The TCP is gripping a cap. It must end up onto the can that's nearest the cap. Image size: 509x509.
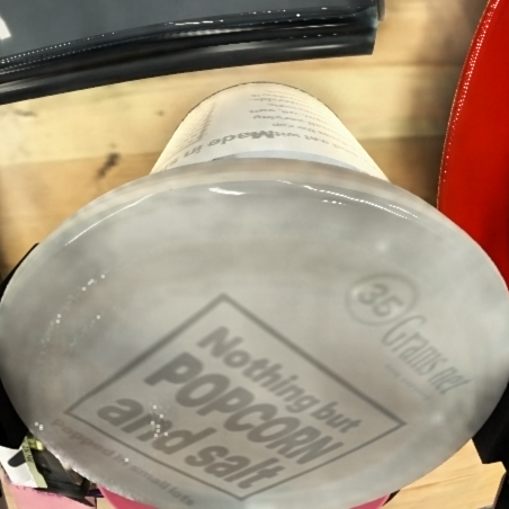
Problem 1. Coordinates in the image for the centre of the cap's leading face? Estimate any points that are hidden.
x=254, y=389
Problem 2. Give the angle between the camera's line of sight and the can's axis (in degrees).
38
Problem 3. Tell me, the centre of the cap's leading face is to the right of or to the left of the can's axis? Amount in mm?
2.8 mm left
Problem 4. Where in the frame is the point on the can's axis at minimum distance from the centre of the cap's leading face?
x=272, y=416
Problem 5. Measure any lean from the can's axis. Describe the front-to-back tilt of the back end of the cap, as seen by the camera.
Leaning away from the camera
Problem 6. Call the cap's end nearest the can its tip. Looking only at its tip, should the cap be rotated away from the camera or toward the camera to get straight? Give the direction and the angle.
Away from the camera, 5°
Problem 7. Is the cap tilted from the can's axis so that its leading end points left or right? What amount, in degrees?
0 degrees
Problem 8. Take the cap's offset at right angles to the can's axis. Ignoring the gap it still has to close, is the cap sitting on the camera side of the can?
Yes
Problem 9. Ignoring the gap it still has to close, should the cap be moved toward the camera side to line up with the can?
No
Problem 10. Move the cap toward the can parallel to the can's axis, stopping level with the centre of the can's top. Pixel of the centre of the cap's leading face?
x=255, y=296
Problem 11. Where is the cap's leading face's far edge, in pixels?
x=257, y=492
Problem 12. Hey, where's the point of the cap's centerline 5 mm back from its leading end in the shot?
x=254, y=415
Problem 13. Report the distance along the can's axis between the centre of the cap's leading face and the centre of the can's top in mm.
26.0 mm
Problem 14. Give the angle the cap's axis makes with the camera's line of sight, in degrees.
52
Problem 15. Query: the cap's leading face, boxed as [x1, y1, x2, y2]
[15, 154, 495, 492]
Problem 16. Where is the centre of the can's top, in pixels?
x=269, y=322
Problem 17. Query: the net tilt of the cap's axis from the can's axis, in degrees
5
